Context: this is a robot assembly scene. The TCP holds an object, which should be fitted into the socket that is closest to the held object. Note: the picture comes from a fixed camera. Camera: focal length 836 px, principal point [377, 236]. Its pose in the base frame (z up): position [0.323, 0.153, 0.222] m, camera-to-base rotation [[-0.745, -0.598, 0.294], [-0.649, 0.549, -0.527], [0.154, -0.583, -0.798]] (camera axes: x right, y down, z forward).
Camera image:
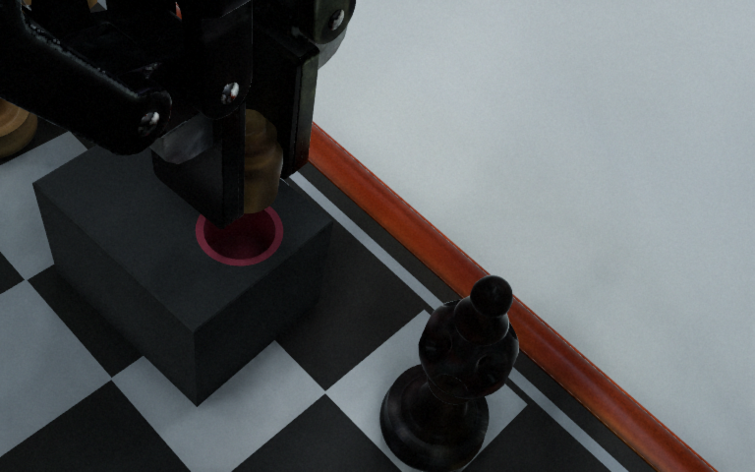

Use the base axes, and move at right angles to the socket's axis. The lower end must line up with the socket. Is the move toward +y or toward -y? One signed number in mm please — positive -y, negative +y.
-3.0

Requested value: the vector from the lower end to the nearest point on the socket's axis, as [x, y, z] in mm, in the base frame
[-1.3, 3.0, 0.0]

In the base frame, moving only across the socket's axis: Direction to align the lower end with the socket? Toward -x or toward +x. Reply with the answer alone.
-x

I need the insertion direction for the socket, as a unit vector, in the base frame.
[0.00, 0.00, -1.00]

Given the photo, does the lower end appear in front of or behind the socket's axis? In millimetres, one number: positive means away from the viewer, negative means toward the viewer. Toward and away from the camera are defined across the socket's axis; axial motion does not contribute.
3.1

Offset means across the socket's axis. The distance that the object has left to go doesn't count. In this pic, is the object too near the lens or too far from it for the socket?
Too far
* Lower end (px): [246, 189]
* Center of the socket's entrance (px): [239, 229]
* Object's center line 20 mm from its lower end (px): [247, 132]
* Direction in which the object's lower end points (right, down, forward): [-0.14, 0.56, 0.82]
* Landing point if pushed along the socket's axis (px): [245, 219]
